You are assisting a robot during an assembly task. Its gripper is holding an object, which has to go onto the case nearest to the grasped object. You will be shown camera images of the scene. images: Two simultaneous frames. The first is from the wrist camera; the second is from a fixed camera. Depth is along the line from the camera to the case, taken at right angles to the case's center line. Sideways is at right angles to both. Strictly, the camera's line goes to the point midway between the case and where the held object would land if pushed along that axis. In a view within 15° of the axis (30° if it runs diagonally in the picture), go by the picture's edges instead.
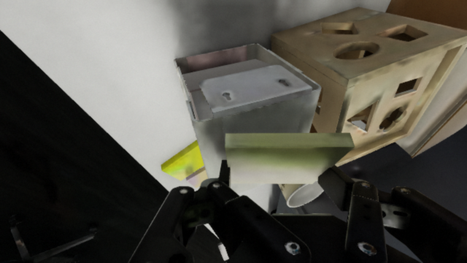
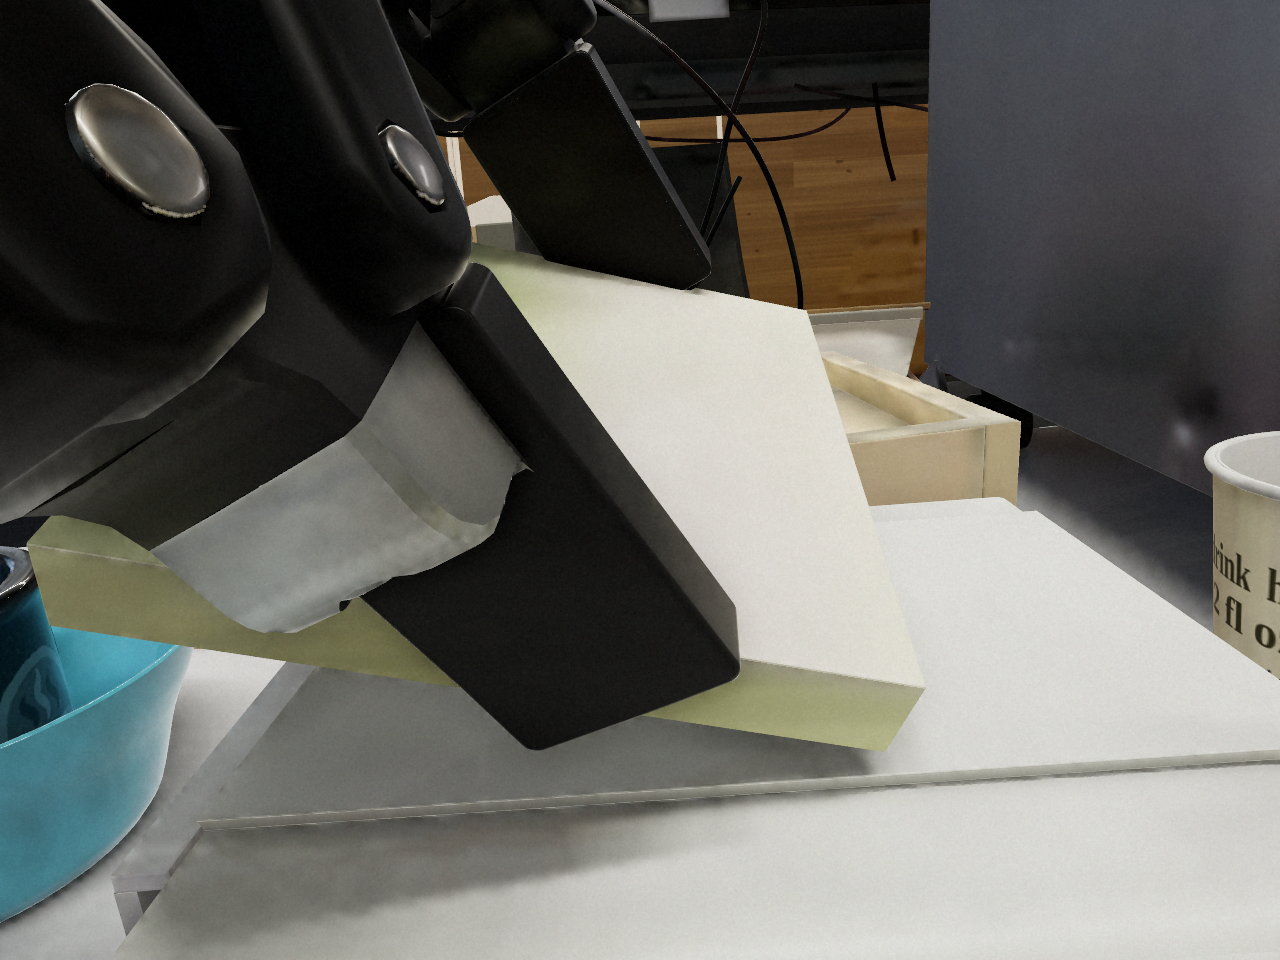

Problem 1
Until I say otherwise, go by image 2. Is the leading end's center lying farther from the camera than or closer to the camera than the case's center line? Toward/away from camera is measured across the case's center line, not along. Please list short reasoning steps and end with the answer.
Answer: Image 2: leading end at (536, 452), case at (714, 612)
Image 1: leading end at (276, 157), case at (265, 151)
Let g be the gap along the axis, d the offset away from image 2's camera, and s the offset to the right in image 2
s ≈ -22.1 mm
In image 2 it looks 21.2 mm out along the axis: 0.91 g + 0.42 d + 0.04 s = 21.2
In image 1 it looks 4.6 mm across the axis (right is positive): 0.93 d - 0.36 s = 4.6
Solving: g = 25.9 mm, d = -3.6 mm
=> closer

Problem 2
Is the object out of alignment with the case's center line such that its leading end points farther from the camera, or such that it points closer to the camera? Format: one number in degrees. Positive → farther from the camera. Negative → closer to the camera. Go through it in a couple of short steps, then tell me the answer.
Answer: If it were straight, the object would be seen about 77° from end-on
It's seen about 54° from end-on
Its back end leans 77 - 54 = 23° closer to the camera, so its leading end points farther from the camera
=> 23

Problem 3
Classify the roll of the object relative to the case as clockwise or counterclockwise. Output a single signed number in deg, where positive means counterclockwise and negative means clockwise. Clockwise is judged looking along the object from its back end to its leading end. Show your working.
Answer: Across its leading end, its midline runs from (228, 397) to (823, 503)
Matched to the case, that would run from (229, 395) to (823, 504)
So it's rolled about 0°
=> 0

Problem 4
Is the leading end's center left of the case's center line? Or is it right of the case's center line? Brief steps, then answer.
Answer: Leading end at (536, 452), case at (714, 612)
Gap along the axis ≈ 26.0 mm
Pushed straight on, it lands at (557, 637)
Its miss has a component of 159.3 px left
Scale that way ≈ 7.22 px/mm
Offset = 159.3 / 7.22 = 22.1 mm
=> left

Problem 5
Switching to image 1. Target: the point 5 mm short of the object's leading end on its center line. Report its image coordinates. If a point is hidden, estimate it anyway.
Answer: (277, 163)

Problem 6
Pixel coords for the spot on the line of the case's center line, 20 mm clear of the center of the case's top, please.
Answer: (275, 166)

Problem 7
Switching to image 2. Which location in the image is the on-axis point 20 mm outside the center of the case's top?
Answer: (707, 476)

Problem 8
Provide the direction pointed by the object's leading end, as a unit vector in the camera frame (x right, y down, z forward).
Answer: [-0.20, 0.78, 0.59]

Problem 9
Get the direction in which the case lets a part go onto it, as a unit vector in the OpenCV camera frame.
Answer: [0.07, 0.96, 0.27]

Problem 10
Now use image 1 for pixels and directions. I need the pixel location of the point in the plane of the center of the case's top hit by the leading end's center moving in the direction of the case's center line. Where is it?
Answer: (262, 136)

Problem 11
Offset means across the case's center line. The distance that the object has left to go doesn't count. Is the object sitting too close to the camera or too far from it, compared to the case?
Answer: Too close

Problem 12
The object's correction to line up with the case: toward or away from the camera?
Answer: Away
